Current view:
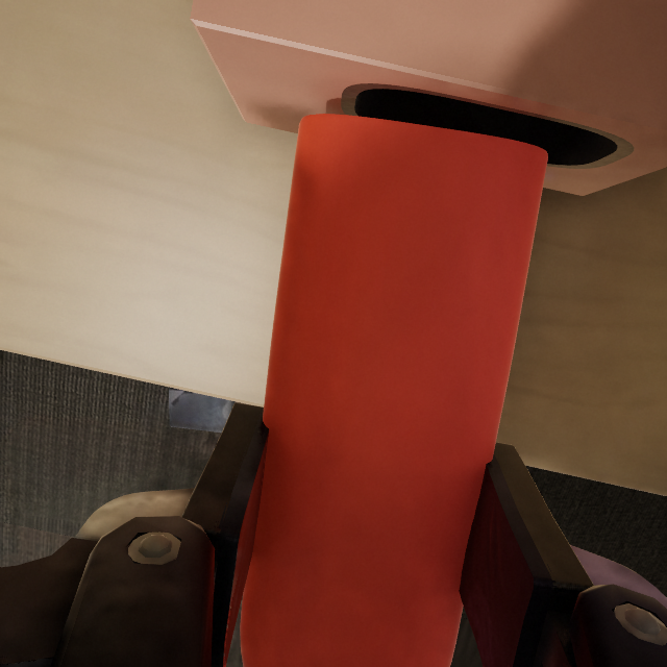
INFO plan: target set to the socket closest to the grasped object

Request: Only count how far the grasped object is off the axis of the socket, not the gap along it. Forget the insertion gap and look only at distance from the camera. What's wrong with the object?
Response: Too close to the camera.

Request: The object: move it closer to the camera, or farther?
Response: Farther

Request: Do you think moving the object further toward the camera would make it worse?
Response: Yes

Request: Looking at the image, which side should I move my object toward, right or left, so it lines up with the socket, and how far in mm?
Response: Right, 9 mm

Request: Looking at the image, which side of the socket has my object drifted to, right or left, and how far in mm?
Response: Left, 9 mm

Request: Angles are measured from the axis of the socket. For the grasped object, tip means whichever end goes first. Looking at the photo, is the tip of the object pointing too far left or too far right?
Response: It's pointing too far left.

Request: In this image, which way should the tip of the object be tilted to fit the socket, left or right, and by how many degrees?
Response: Right, 4 degrees
